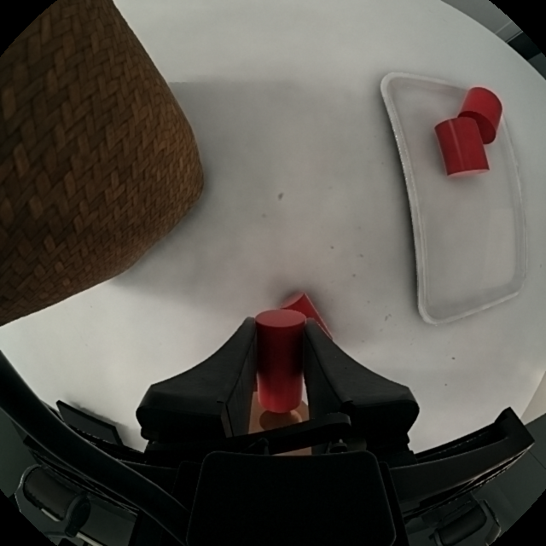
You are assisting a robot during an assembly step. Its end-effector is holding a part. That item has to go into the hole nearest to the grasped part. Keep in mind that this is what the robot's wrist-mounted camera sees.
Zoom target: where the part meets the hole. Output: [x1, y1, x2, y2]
[170, 290, 380, 500]
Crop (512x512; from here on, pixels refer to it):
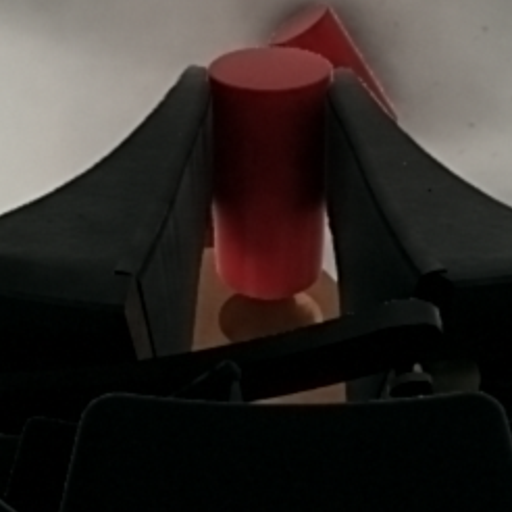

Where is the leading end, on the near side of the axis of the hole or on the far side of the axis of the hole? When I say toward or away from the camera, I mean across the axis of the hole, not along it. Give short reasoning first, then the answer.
Leading end at (269, 265), hole at (270, 317)
Gap along the axis ≈ 22.3 mm
Pushed straight in, it lands at (268, 330)
Its miss has a component of 13.5 px to the near side
Scale that way ≈ 2.71 px/mm
Offset = 13.5 / 2.71 = 5.0 mm
Answer: near side

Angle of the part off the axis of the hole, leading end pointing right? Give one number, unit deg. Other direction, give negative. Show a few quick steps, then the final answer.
Leading end at (269, 265)
30 mm back along its center line: (270, 152)
If it were straight, that would be at (271, 152)
The difference has a component of 1.1 px left
At about 4.96 px/mm, that's 1.1 / 4.96 = 0.2 mm
Its rear end leans asin(0.2 / 30) = 0° that way
Answer: 0
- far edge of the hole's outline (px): (270, 284)
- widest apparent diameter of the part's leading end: 107 px
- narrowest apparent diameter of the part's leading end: 66 px
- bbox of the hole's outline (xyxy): [218, 285, 322, 353]
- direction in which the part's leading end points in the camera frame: [0.01, 0.98, 0.18]
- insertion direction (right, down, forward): [0.01, 0.99, 0.17]
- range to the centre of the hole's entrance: 15.6 cm
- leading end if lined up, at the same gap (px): (271, 251)
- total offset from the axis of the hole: 5.0 mm
